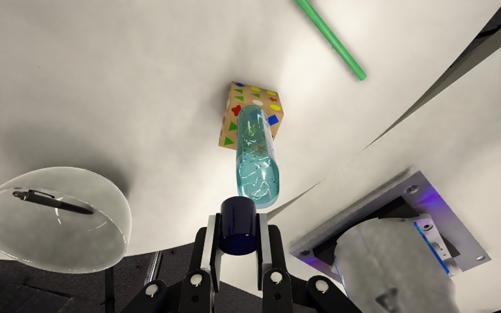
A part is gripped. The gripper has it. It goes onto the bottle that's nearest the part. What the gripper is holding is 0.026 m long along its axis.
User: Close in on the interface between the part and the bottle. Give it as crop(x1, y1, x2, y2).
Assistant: crop(160, 130, 290, 260)
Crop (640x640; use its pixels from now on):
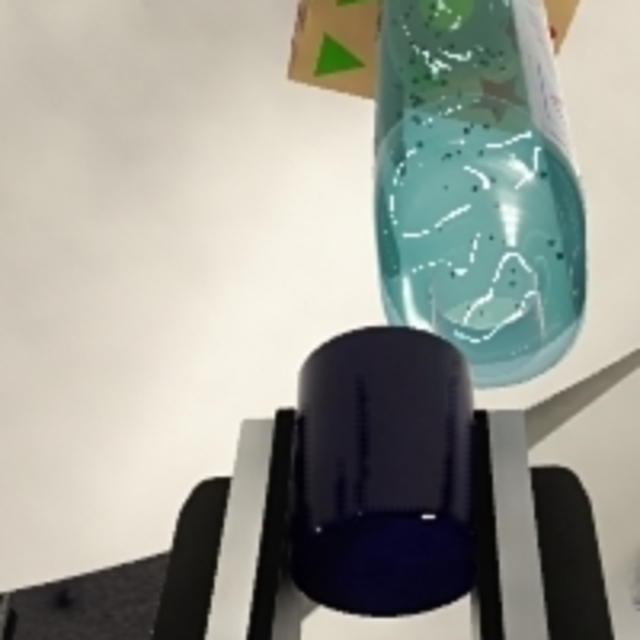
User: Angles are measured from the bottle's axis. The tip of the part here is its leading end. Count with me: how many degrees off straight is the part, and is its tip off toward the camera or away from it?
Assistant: 5 degrees, toward the camera.
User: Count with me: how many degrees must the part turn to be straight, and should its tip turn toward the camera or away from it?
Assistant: 5 degrees, away from the camera.
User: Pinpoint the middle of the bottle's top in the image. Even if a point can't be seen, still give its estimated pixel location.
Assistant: [481, 287]
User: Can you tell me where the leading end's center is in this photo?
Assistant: [385, 380]
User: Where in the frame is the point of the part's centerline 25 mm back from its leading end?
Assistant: [390, 558]
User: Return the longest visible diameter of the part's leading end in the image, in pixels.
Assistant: 174 px
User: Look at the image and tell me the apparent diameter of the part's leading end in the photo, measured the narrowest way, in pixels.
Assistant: 108 px
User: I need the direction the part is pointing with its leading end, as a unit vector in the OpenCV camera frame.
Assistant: [-0.06, -0.65, 0.76]
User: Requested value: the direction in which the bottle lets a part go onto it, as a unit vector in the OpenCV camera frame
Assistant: [-0.04, -0.58, 0.81]
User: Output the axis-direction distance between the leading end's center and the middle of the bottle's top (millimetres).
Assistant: 17.3 mm
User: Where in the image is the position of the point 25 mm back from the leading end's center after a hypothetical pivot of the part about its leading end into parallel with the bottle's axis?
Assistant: [385, 546]
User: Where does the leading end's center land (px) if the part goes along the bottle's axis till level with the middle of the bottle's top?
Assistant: [384, 288]
